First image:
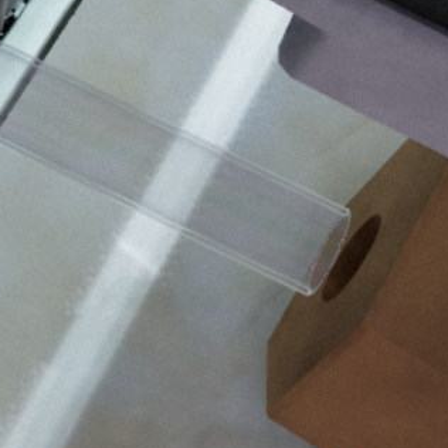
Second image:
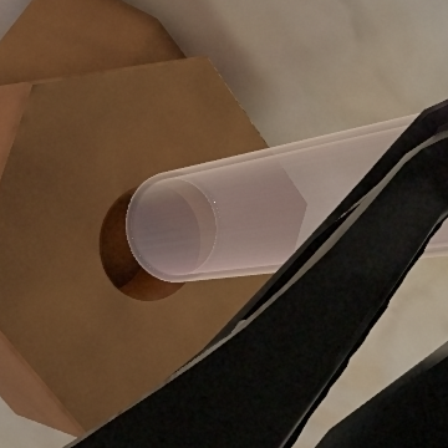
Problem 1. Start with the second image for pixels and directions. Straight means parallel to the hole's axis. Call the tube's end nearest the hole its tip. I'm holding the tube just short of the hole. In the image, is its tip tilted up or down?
Down

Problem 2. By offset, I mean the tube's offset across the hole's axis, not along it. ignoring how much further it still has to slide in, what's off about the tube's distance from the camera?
it's too far

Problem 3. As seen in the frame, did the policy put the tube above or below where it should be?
Above

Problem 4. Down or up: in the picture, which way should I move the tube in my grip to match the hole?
down

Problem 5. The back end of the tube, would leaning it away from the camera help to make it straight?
Yes
